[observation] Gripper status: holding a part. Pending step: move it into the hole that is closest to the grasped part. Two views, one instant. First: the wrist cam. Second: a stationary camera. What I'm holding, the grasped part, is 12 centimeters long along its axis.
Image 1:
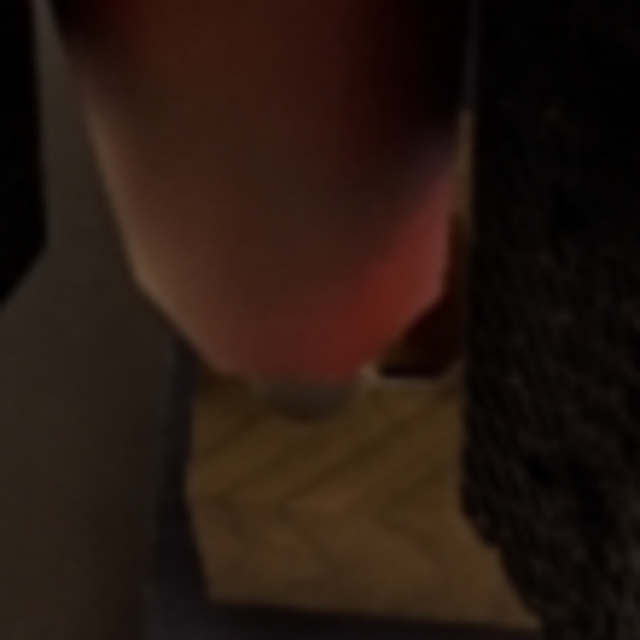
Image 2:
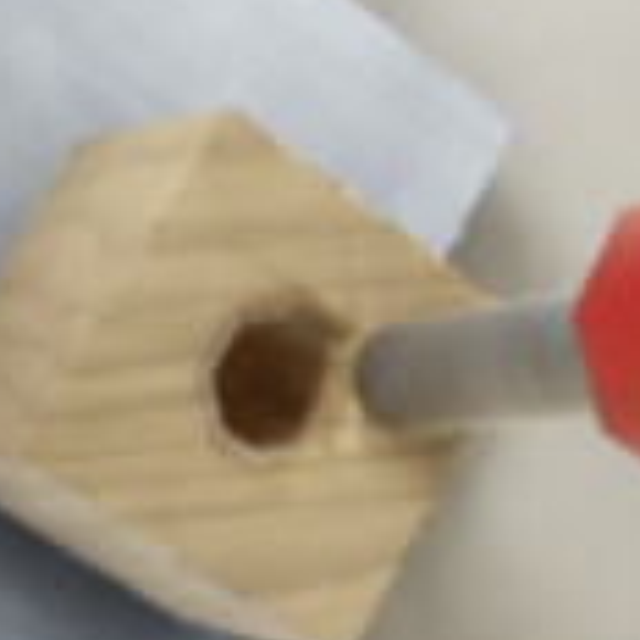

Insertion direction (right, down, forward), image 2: [-0.47, -0.03, 0.88]
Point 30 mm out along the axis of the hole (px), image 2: x=471, y=392
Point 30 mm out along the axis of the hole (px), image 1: x=416, y=160
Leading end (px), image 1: x=305, y=363
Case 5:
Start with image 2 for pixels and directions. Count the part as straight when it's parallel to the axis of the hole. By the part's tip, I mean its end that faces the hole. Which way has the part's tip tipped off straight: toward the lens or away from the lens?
Toward the lens, by 2°.
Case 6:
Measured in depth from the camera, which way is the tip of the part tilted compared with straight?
Toward the camera
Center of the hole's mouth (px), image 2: x=287, y=386
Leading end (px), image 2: x=399, y=378
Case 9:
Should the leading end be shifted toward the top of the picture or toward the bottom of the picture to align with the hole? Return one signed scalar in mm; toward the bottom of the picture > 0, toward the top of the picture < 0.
0.8
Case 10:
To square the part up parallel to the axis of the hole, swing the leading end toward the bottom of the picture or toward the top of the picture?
Up
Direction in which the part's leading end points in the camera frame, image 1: [0.05, 0.45, 0.89]
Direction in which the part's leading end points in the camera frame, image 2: [-0.50, 0.04, 0.87]
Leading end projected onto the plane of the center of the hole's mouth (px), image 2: x=396, y=378
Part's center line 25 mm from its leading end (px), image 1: x=297, y=284
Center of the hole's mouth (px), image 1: x=411, y=302
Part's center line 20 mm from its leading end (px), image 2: x=532, y=360
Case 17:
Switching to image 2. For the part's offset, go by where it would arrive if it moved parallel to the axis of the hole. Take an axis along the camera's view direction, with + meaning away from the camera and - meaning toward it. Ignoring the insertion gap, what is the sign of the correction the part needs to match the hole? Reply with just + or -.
-
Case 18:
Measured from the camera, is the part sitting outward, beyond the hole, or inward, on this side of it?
Outward
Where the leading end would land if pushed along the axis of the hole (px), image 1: x=305, y=366
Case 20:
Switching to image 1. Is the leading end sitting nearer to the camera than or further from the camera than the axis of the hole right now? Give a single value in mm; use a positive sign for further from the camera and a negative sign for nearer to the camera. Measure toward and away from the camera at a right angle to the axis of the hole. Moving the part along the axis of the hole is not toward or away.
-4.6
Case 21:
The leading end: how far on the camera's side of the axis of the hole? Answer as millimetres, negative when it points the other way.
4.6
